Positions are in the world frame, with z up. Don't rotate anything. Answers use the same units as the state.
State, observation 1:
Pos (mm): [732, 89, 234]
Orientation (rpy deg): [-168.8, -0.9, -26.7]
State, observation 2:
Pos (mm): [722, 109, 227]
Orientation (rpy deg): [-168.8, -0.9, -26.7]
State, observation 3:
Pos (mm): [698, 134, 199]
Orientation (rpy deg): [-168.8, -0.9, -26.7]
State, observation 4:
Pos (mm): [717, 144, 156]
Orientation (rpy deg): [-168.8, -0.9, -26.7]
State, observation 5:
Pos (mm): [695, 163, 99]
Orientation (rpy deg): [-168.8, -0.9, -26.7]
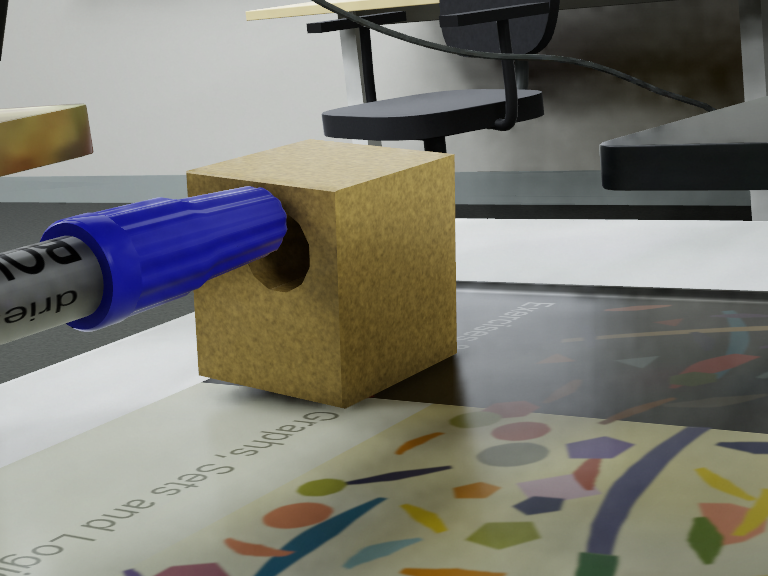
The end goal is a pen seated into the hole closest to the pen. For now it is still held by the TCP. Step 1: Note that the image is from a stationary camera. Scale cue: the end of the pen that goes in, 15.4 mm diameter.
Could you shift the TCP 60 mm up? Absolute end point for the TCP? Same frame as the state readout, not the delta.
[695, 163, 159]

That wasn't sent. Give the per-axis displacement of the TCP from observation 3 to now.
[-3, 29, -100]
